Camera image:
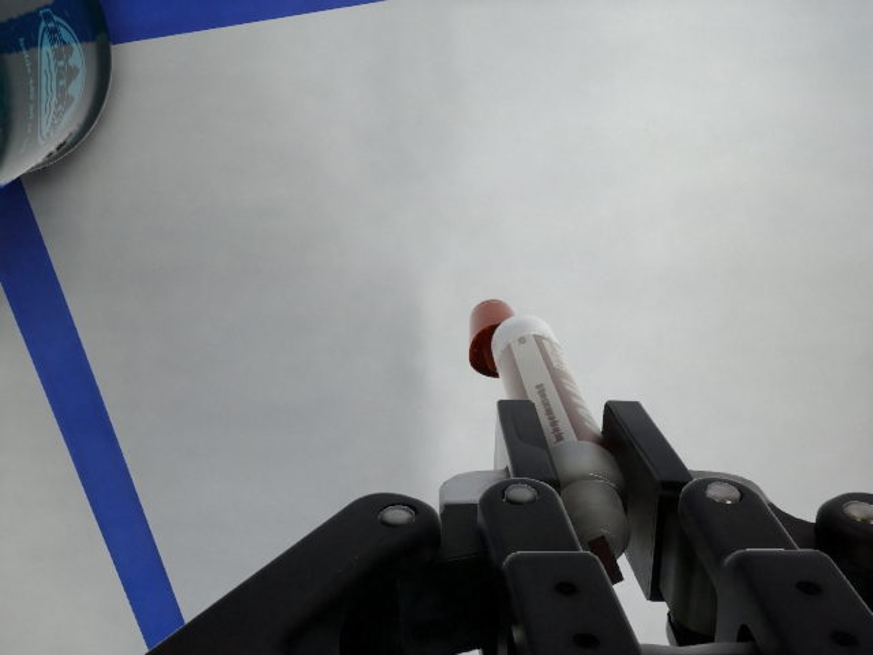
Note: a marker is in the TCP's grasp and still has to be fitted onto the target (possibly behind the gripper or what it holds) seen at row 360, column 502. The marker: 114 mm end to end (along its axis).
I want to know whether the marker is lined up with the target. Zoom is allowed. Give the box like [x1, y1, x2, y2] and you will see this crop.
[480, 250, 650, 420]
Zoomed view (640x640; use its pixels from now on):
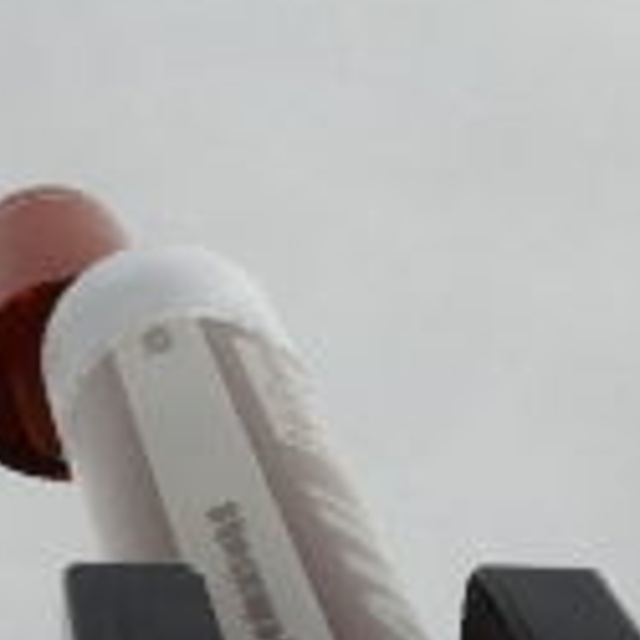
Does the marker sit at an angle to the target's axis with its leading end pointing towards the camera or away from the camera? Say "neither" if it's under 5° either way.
Away
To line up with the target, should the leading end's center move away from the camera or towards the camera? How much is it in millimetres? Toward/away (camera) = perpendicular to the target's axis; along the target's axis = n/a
Away, 7.6 mm
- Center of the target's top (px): (82, 413)
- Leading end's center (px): (160, 354)
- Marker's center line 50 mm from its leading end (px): (263, 624)
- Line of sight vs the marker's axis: 20°
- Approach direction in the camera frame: [-0.04, -0.42, 0.90]
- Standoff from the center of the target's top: 8.5 mm
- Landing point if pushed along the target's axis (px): (145, 305)
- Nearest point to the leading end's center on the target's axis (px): (94, 465)
